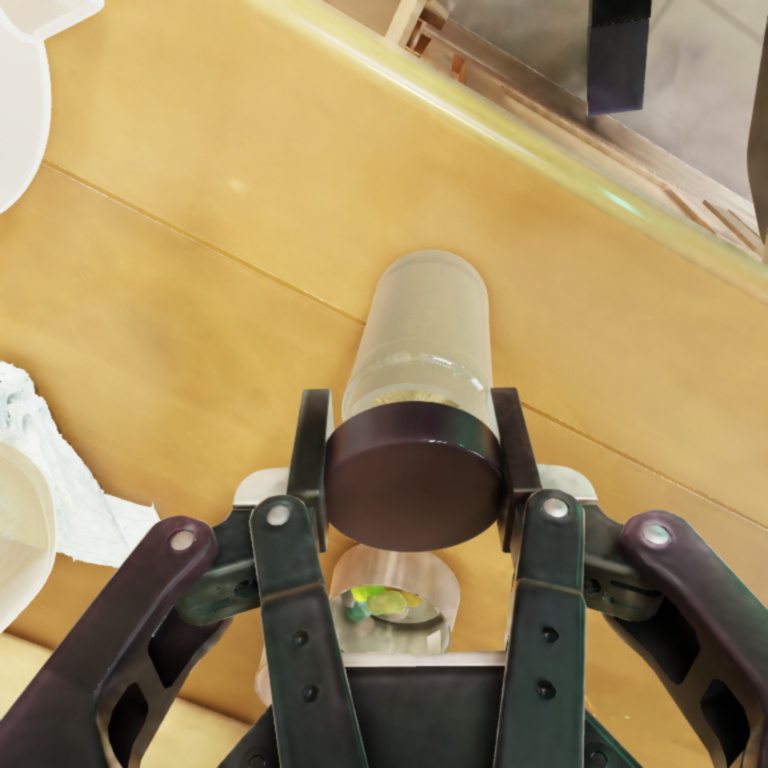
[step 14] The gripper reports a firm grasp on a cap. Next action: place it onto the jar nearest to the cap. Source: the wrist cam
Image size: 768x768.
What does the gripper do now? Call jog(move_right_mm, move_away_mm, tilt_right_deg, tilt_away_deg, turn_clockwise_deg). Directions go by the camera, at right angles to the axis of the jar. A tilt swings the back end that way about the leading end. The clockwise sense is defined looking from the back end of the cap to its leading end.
jog(0.2, 0.1, -7, -10, 0)
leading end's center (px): [411, 462]
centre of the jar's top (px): [414, 446]
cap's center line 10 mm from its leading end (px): [412, 496]
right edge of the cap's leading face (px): [500, 465]
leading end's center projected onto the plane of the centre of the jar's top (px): [413, 445]
